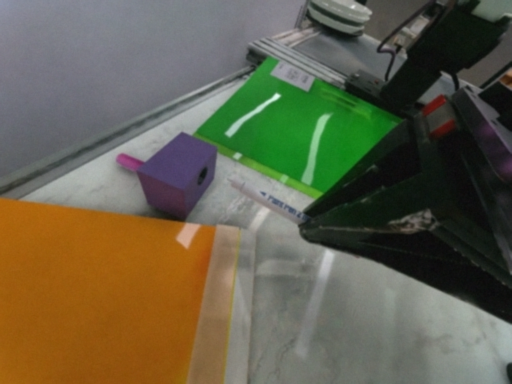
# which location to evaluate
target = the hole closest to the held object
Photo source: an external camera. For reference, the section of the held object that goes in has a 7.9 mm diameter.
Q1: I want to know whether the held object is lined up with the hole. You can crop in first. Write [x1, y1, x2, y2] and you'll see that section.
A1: [150, 120, 250, 220]
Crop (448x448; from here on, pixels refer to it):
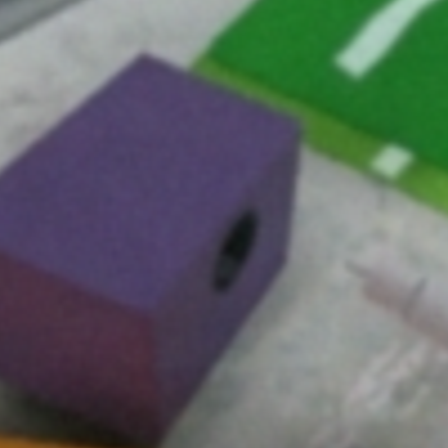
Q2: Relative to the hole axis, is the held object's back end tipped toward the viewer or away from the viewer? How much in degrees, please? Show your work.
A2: If it were straight, the held object would be seen about 80° from end-on
It's seen about 76° from end-on
Its back end leans 80 - 76 = 4° toward the viewer, so its leading end points away from the viewer
Answer: Toward, 4 degrees
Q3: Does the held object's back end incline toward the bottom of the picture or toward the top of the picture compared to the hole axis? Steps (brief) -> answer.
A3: Leading end at (345, 259)
10 mm back along its center line: (398, 289)
If it were straight, that would be at (401, 283)
The difference has a component of 6.4 px toward the bottom of the picture
At about 6.15 px/mm, that's 6.4 / 6.15 = 1.0 mm
Its back end leans asin(1.0 / 10) = 6° that way, so its leading end points toward the top of the picture
Answer: Down
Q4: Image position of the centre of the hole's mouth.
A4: (236, 251)
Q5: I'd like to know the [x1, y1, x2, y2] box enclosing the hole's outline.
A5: [216, 214, 255, 287]
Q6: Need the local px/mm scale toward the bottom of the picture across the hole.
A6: 5.9
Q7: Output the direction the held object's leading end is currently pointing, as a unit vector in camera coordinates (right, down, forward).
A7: [-0.87, -0.48, 0.06]
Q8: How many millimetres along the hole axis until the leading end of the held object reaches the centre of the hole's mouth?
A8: 18.8 mm
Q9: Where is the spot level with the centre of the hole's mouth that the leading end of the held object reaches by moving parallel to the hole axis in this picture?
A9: (239, 214)
